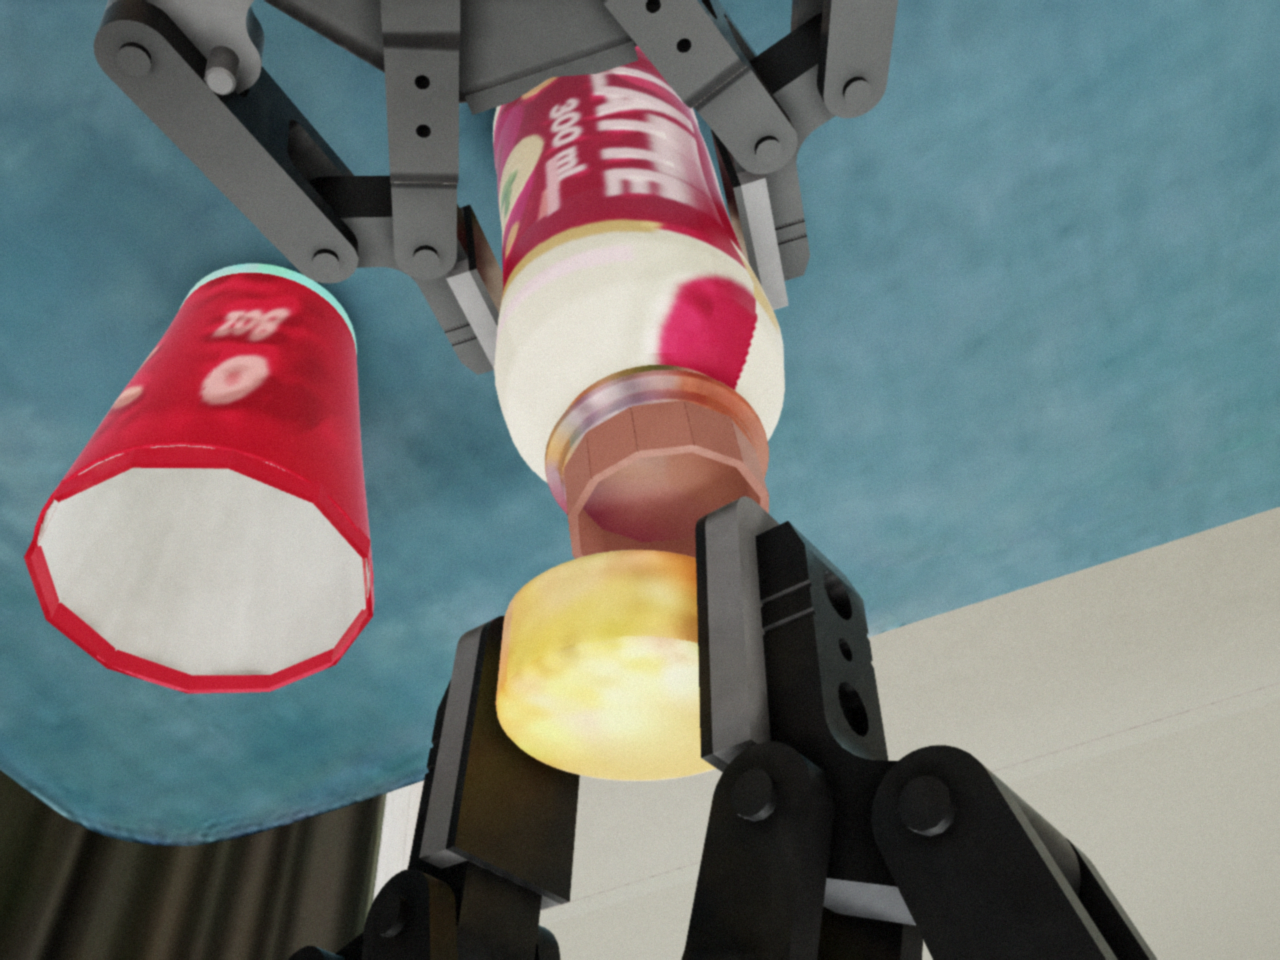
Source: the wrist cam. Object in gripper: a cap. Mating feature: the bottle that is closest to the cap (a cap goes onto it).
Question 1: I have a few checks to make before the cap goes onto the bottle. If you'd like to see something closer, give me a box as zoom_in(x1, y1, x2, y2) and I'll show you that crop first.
zoom_in(290, 240, 890, 840)
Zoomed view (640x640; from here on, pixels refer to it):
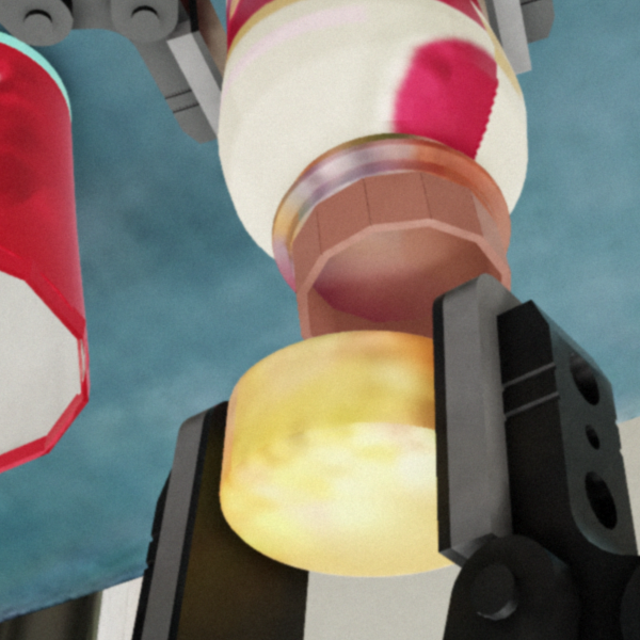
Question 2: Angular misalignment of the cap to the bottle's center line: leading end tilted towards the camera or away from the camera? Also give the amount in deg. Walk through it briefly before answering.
Leading end at [371, 409]
10 mm back along its center line: [369, 472]
If it were straight, that would be at [379, 466]
The difference has a component of 5.8 px away from the camera
At about 4.99 px/mm, that's 5.8 / 4.99 = 1.2 mm
Its tail end leans asin(1.2 / 10) = 7° that way, so its leading end points towards the camera
Final answer: towards, 7°
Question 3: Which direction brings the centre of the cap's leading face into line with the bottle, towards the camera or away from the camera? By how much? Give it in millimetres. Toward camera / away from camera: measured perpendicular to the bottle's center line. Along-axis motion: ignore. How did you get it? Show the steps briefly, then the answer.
Leading end at [371, 409], bottle at [404, 305]
Gap along the axis ≈ 21.2 mm
Pushed straight on, it lands at [355, 306]
Its miss has a component of 7.2 px towards the camera
Scale that way ≈ 4.89 px/mm
Offset = 7.2 / 4.89 = 1.5 mm
Final answer: away, 1.5 mm
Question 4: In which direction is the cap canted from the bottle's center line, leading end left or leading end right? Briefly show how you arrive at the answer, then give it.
Leading end at [371, 409]
10 mm back along its center line: [369, 472]
If it were straight, that would be at [379, 466]
The difference has a component of 11.3 px left
At about 7.68 px/mm, that's 11.3 / 7.68 = 1.5 mm
Its tail end leans asin(1.5 / 10) = 9° that way, so its leading end points right
Final answer: right
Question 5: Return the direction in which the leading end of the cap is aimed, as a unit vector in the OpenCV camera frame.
[0.02, -0.73, 0.68]
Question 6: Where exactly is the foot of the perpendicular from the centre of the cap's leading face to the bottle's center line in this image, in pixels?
[425, 407]
